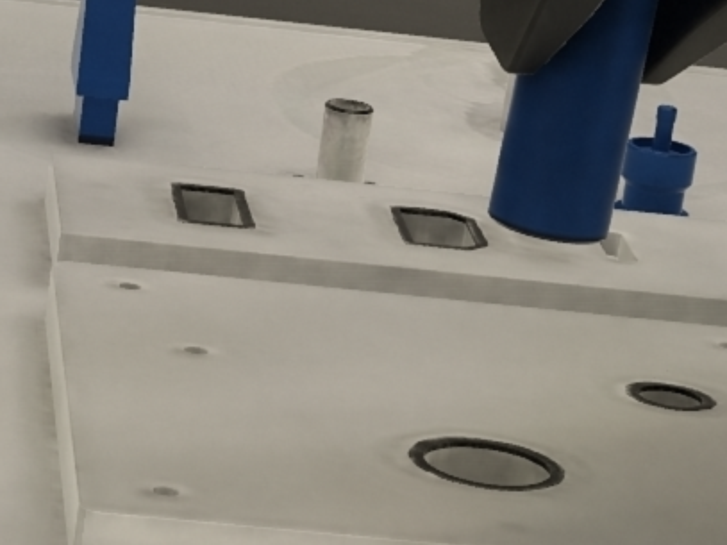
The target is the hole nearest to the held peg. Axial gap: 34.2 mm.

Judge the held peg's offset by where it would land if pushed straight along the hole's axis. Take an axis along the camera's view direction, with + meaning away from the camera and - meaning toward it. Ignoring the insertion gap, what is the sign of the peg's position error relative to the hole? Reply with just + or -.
-
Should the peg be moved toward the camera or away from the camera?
away from the camera
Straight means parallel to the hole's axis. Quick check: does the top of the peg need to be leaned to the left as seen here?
Yes.
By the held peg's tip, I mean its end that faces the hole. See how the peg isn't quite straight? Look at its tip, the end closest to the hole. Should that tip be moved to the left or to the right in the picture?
Right
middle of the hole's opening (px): (487, 463)
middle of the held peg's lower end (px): (547, 227)
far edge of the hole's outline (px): (490, 444)
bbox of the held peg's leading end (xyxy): [487, 209, 606, 245]
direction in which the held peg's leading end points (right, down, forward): [-0.18, 0.95, 0.27]
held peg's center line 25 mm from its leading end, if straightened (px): (576, 36)
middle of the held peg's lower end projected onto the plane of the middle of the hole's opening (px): (508, 479)
